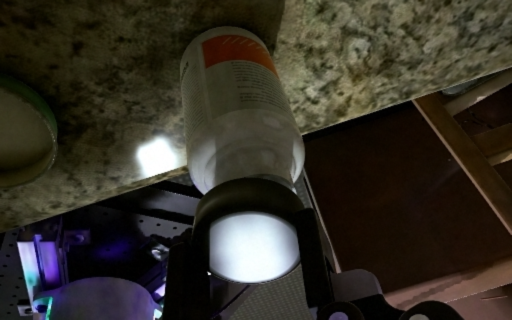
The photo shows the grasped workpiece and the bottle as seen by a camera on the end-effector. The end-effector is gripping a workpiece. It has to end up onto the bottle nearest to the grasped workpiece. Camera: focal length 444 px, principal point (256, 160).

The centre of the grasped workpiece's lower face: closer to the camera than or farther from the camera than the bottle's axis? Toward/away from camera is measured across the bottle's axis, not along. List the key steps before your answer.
Leading end at (250, 219), bottle at (257, 203)
Gap along the axis ≈ 11.1 mm
Pushed straight on, it lands at (246, 197)
Its miss has a component of 8.3 px closer to the camera
Scale that way ≈ 1.75 px/mm
Offset = 8.3 / 1.75 = 4.7 mm
Final answer: Closer
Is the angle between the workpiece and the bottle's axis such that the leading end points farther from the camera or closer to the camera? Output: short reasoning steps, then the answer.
Leading end at (250, 219)
10 mm back along its center line: (250, 240)
If it were straight, that would be at (255, 241)
The difference has a component of 2.0 px closer to the camera
At about 1.77 px/mm, that's 2.0 / 1.77 = 1.1 mm
Its rear end leans asin(1.1 / 10) = 6° that way, so its leading end points farther from the camera
Final answer: Farther
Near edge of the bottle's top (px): (251, 174)
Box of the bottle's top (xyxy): [216, 173, 296, 230]
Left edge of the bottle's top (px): (216, 212)
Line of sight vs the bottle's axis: 49°
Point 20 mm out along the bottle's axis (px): (266, 244)
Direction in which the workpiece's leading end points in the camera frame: [-0.01, -0.60, 0.80]
